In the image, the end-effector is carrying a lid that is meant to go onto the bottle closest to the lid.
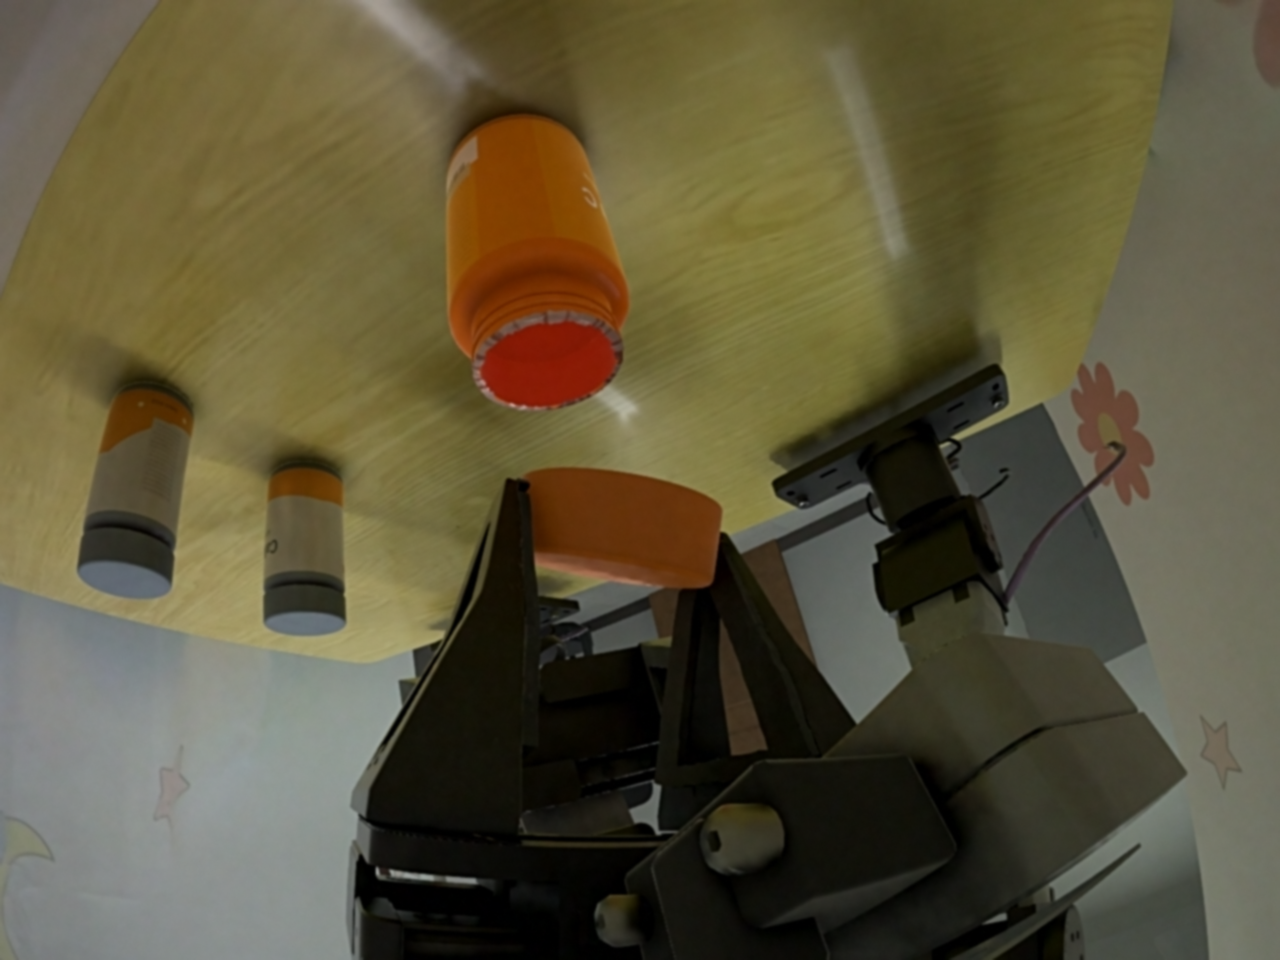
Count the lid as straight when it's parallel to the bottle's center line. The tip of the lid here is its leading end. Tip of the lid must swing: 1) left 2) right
1
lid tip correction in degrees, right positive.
-21
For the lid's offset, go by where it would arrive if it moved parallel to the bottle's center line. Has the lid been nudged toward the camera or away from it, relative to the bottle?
Away from it
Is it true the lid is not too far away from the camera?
No
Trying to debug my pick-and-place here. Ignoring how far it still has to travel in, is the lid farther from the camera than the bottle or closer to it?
Farther
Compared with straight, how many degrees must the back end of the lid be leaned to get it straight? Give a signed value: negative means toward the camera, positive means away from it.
-12°
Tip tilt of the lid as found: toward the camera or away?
As found, the tip is tilted 12° toward the camera.
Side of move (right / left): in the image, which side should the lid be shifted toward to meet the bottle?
Left
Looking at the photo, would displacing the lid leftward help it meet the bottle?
Yes
